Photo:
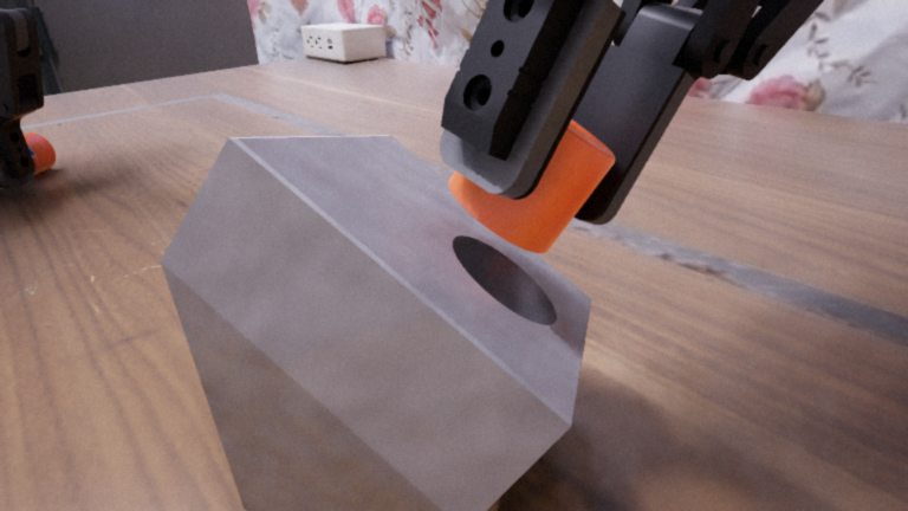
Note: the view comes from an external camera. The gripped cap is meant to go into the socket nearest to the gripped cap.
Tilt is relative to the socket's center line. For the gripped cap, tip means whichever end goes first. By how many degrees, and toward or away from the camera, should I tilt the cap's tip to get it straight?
3 degrees, toward the camera.
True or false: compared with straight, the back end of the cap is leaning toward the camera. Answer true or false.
true
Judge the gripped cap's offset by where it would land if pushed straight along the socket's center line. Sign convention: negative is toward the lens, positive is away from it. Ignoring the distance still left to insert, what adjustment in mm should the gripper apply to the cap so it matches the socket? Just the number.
-6.3
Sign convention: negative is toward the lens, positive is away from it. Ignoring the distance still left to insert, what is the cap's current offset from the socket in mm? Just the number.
6.3
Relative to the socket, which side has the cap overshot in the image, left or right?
Left
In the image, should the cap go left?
No
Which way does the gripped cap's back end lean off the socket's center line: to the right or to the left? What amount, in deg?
Left, 2°
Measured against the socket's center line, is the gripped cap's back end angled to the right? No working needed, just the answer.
No
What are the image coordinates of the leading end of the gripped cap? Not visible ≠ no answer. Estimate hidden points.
[499, 214]
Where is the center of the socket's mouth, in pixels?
[505, 278]
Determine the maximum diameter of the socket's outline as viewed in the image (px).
131 px
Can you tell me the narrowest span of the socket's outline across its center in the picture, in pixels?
40 px
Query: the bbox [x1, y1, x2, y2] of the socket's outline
[452, 235, 556, 325]
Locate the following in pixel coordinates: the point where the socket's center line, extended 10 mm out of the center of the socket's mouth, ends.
[534, 243]
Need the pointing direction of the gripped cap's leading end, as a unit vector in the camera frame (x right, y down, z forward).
[-0.54, 0.76, 0.37]
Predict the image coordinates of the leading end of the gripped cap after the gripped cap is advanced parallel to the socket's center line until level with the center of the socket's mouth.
[476, 243]
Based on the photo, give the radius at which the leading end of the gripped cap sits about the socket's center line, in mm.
11.8 mm
